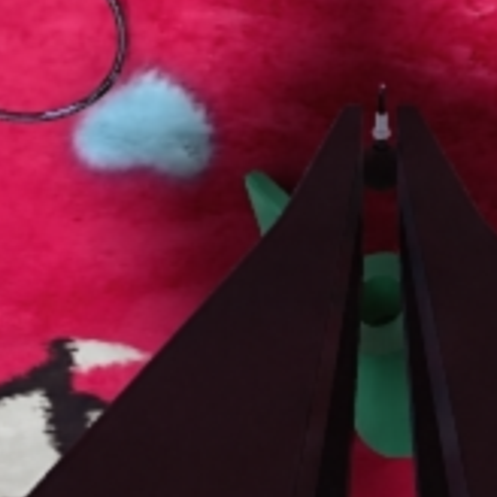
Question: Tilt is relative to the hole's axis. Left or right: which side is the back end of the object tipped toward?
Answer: Right
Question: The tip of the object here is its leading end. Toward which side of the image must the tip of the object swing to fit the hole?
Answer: Right
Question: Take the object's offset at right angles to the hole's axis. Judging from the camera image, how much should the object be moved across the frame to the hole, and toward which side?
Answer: 4 mm toward the left
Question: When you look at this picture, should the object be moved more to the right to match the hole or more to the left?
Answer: left
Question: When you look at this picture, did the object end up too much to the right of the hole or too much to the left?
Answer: right
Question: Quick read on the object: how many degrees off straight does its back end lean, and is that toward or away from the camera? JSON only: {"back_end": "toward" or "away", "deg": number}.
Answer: {"back_end": "away", "deg": 13}
